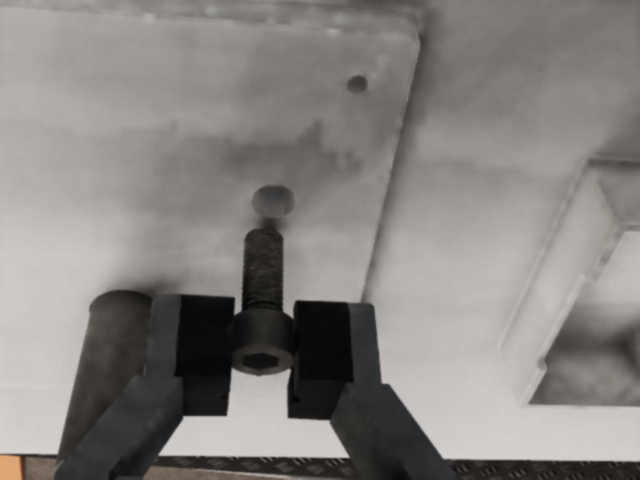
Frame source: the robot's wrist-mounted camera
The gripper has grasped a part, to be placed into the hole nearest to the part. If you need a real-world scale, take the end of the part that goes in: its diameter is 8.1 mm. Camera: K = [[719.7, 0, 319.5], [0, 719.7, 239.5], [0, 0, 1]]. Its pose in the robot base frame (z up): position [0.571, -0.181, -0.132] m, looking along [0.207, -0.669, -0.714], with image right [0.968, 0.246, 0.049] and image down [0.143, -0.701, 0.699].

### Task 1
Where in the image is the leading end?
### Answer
[263, 238]
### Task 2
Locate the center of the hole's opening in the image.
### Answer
[274, 201]
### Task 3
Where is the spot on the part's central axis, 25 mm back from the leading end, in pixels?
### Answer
[261, 345]
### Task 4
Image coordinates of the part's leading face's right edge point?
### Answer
[283, 238]
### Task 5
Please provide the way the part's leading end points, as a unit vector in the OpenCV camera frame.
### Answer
[-0.03, -0.81, 0.58]
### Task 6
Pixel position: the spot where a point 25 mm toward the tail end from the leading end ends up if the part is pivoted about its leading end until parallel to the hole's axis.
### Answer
[263, 332]
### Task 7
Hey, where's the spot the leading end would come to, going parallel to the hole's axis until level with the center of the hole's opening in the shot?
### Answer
[264, 226]
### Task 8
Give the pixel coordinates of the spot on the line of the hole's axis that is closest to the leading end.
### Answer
[274, 213]
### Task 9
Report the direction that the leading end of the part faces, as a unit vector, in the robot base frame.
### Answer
[-0.02, 0.17, -0.98]
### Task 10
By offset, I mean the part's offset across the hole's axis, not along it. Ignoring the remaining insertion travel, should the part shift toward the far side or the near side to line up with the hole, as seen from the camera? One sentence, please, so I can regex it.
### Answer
It should shift toward the near side.
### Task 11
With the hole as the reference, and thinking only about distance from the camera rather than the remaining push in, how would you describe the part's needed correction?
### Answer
Closer to the camera
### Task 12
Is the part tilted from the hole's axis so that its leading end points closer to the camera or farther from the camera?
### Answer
Closer
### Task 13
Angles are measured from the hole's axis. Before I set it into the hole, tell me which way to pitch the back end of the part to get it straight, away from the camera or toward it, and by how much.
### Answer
Toward the camera by 10°
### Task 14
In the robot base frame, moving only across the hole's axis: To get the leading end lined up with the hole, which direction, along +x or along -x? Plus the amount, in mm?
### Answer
+x, 0.7 mm
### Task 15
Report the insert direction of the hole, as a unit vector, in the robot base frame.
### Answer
[0.00, 0.00, -1.00]
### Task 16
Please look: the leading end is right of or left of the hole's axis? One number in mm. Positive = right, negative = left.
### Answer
-2.1
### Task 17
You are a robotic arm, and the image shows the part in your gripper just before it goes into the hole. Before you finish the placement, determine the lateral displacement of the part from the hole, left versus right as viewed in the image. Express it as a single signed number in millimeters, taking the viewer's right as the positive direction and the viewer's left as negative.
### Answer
-2.1 mm
